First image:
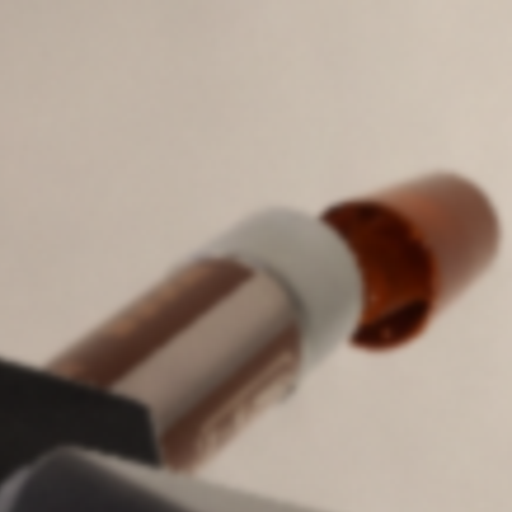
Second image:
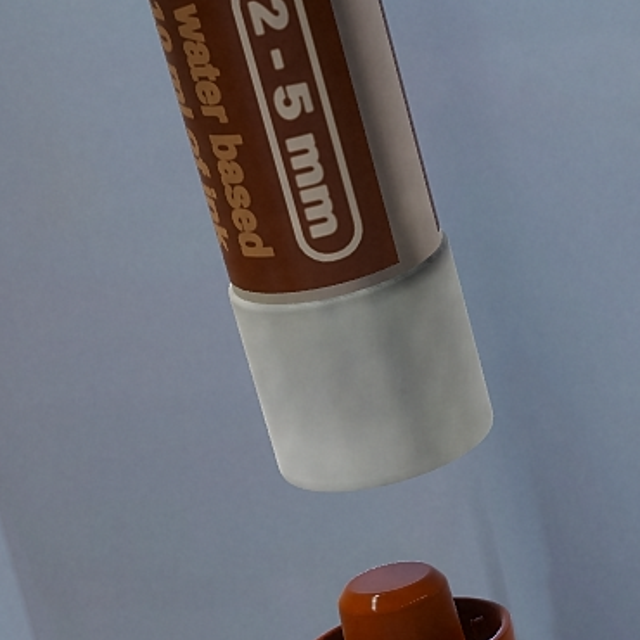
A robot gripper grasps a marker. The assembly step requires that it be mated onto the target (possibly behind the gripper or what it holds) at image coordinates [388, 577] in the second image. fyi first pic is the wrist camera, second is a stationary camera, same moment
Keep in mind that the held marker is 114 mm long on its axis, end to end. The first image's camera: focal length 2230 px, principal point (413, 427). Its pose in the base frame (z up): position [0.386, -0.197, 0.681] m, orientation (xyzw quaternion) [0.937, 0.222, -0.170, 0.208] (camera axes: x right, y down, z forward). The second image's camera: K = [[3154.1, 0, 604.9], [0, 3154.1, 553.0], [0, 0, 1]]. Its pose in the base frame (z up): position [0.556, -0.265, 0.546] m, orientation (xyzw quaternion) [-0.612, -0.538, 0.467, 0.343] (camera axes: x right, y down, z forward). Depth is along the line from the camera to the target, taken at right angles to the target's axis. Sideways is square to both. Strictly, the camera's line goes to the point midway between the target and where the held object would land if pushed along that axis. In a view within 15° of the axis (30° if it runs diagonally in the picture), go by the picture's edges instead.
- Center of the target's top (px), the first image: (346, 289)
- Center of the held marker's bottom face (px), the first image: (288, 285)
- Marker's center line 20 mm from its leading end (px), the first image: (211, 346)
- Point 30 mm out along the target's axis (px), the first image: (217, 366)
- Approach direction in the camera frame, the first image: [0.41, -0.32, 0.86]
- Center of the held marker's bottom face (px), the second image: (387, 444)
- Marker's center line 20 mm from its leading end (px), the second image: (325, 216)
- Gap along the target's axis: 10.2 mm
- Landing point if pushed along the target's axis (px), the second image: (415, 559)
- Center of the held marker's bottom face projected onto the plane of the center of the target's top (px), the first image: (329, 261)

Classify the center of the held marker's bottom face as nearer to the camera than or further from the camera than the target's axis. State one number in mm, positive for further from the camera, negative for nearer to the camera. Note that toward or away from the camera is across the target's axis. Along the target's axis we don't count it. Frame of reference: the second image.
2.8

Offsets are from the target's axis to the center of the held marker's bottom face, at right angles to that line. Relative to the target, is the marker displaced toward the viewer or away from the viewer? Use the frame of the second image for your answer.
Away from the viewer

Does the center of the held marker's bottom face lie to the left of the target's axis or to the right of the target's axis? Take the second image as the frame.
Right

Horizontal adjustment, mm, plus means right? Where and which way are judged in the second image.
-2.4 mm

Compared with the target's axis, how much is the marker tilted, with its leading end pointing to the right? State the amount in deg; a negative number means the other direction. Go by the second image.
2

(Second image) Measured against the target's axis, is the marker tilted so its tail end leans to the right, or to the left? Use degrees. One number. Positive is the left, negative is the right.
2

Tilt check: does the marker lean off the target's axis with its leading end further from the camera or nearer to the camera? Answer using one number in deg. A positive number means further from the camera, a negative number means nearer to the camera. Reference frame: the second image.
5

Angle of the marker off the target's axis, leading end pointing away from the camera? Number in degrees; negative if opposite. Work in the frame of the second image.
5

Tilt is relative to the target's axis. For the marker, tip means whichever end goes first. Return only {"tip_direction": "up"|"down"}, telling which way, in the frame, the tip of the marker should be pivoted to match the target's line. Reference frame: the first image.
{"tip_direction": "down"}
